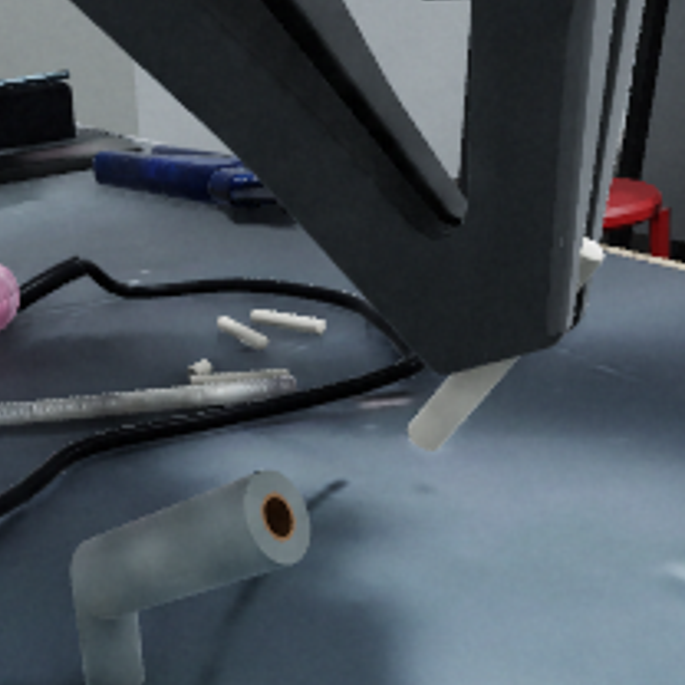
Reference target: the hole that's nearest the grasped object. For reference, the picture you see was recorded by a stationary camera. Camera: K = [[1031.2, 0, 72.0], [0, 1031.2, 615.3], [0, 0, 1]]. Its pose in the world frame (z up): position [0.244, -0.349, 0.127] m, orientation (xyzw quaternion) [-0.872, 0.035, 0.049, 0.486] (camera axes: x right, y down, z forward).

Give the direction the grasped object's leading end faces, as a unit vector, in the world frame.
[-0.45, 0.33, -0.83]
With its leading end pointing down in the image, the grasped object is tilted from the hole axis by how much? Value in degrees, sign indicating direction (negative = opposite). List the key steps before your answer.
Leading end at (421, 439)
20 mm back along its center line: (533, 308)
If it were straight, that would be at (586, 378)
The difference has a component of 84.2 px up in the image
At about 9.4 px/mm, that's 84.2 / 9.4 = 9.0 mm
Its tail end leans asin(9.0 / 20) = 27° that way, so its leading end points down in the image
=> +27
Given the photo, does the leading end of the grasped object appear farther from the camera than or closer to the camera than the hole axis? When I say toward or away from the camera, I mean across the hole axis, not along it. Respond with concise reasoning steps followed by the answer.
Leading end at (421, 439), hole at (278, 516)
Gap along the axis ≈ 22.7 mm
Pushed straight in, it lands at (277, 493)
Its miss has a component of 6.7 px farther from the camera
Scale that way ≈ 4.48 px/mm
Offset = 6.7 / 4.48 = 1.5 mm
=> Farther
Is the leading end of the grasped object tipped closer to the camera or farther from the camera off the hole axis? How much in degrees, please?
4° farther
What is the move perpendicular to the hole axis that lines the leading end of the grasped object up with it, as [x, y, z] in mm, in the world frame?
[-0.3, -2.5, -2.4]
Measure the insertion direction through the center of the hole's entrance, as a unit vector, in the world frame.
[-0.67, 0.55, -0.49]
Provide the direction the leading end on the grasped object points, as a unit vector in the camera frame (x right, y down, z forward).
[-0.35, 0.58, 0.74]
